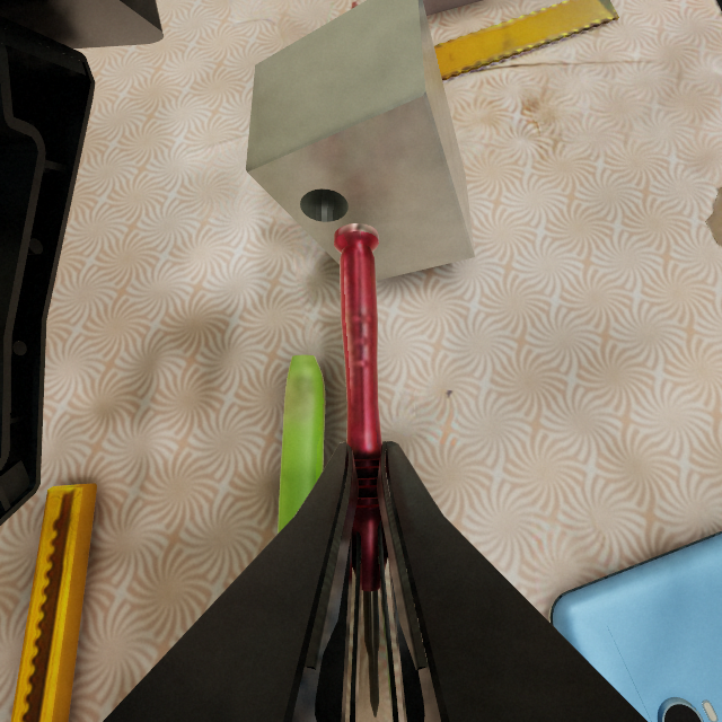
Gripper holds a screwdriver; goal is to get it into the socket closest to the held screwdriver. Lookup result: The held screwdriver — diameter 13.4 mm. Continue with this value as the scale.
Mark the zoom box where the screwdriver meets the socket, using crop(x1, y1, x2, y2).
crop(200, 140, 440, 380)
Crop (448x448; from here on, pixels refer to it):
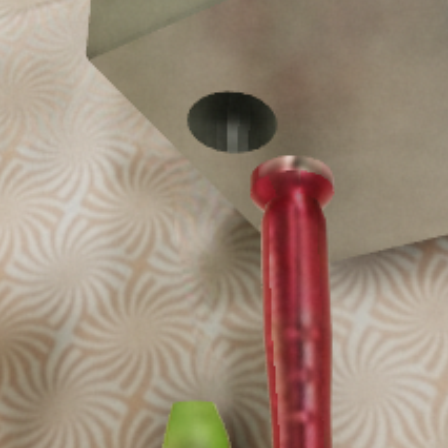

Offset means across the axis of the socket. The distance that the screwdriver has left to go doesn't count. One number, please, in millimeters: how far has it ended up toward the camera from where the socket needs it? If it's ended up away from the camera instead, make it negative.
-1.6 mm

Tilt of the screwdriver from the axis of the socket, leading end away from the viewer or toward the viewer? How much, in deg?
3° toward

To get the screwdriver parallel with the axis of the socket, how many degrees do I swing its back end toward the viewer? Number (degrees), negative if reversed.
3

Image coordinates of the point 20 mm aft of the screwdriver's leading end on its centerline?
(296, 289)

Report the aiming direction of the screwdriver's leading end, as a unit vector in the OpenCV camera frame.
[-0.04, -0.97, 0.23]

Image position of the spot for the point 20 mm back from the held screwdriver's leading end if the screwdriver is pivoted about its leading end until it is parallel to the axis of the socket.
(292, 287)

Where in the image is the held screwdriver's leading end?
(291, 174)

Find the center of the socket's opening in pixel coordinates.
(232, 124)

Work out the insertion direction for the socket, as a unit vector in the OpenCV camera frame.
[-0.01, -0.96, 0.28]

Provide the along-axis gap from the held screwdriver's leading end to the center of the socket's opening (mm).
8.1
